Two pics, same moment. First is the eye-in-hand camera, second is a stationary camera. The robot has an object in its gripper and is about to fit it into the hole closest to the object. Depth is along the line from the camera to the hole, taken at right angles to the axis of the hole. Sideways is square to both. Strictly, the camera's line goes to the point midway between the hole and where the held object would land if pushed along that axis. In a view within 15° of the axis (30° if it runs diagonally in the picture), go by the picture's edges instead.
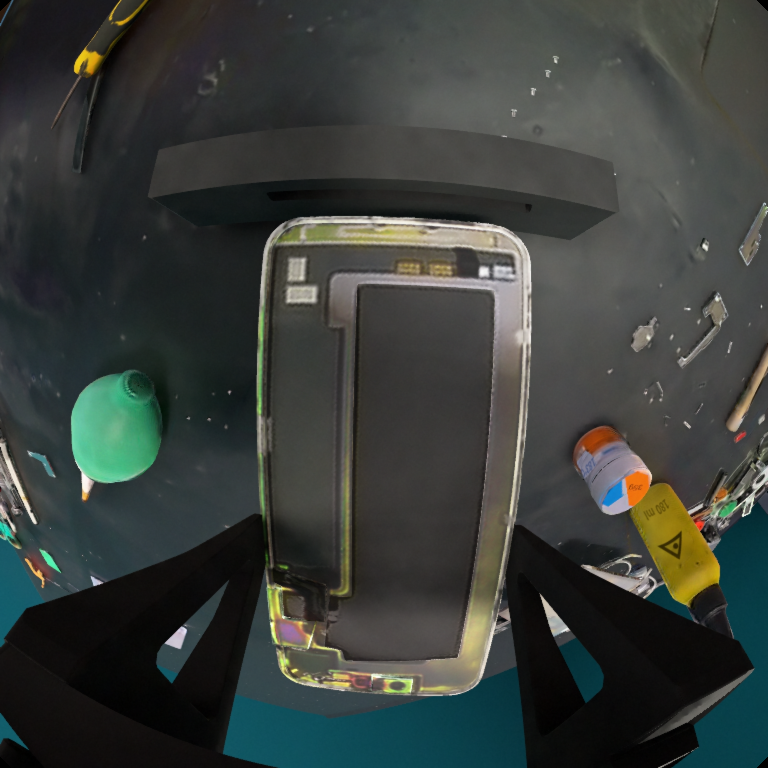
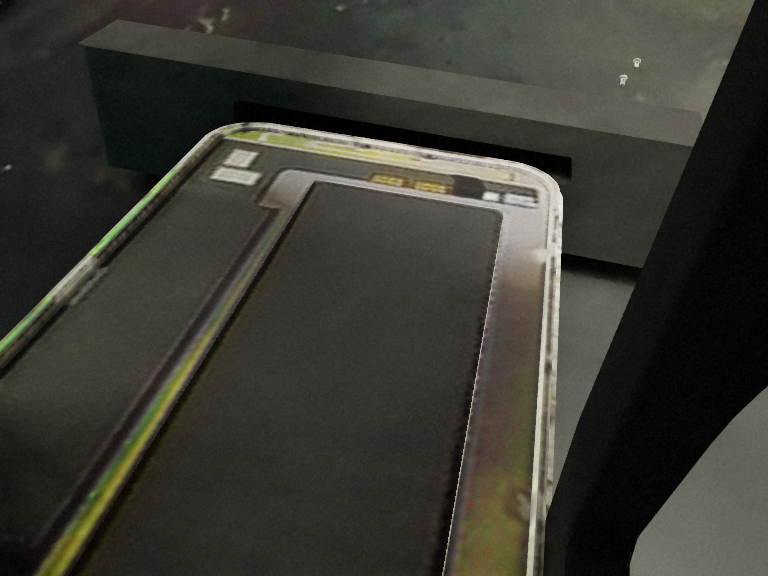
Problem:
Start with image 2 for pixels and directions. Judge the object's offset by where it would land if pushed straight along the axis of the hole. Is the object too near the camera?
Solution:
Yes
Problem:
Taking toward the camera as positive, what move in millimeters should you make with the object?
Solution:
-2.9 mm
